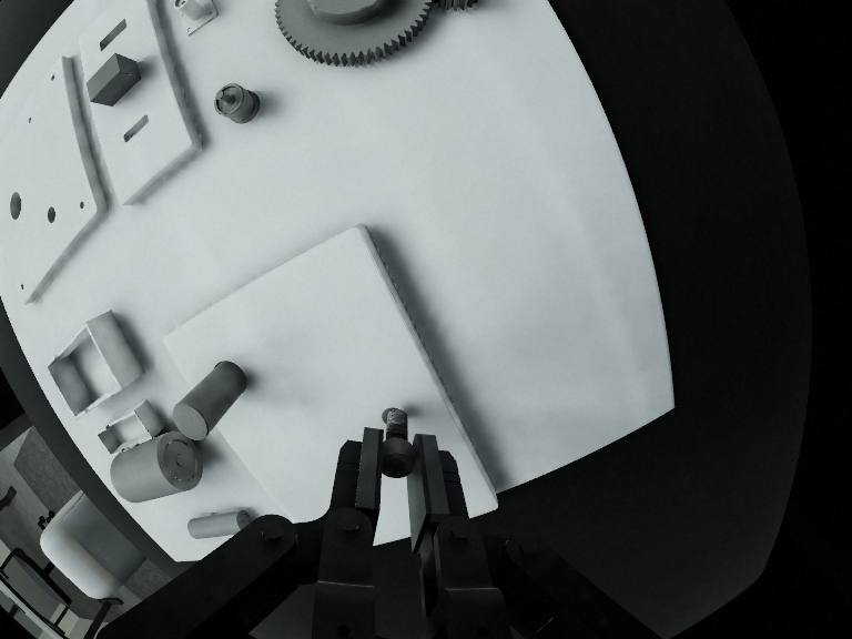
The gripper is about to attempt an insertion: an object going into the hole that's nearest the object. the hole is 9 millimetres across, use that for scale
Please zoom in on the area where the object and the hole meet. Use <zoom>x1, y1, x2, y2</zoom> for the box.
<zoom>330, 370, 450, 490</zoom>
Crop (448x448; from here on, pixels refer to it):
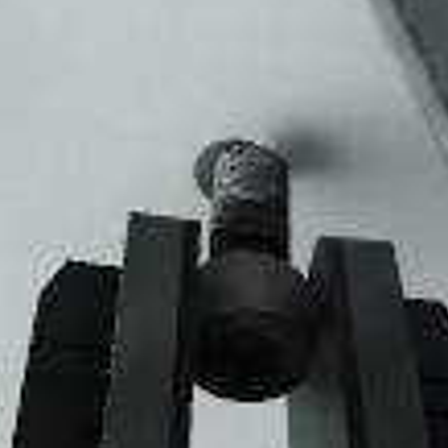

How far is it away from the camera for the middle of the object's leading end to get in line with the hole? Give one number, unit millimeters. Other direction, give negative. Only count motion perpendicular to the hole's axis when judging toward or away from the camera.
3.5

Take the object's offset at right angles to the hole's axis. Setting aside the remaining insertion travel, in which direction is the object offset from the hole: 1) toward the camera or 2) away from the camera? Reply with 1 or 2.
1

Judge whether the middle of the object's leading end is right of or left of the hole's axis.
Right

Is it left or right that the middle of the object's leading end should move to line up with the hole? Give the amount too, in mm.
1.9 mm left

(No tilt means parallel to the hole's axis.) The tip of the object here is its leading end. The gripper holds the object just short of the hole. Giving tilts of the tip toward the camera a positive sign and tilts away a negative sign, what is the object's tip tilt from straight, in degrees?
+5°

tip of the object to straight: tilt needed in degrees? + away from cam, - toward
+5°

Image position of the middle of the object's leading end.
[252, 171]

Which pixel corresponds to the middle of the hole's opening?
[234, 174]

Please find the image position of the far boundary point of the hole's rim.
[232, 207]

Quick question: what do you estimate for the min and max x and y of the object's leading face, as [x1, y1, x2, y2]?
[214, 141, 289, 201]

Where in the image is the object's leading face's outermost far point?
[249, 201]

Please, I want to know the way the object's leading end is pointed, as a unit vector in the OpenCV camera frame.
[-0.05, -0.38, 0.92]

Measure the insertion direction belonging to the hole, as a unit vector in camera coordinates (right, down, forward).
[-0.03, -0.30, 0.95]

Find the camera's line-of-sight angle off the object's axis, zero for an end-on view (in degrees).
38

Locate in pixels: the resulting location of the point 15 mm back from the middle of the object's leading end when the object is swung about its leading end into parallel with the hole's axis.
[245, 253]

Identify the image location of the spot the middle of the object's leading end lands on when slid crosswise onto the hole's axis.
[232, 197]

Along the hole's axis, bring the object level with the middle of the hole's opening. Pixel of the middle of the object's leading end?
[253, 149]

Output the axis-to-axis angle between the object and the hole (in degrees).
5
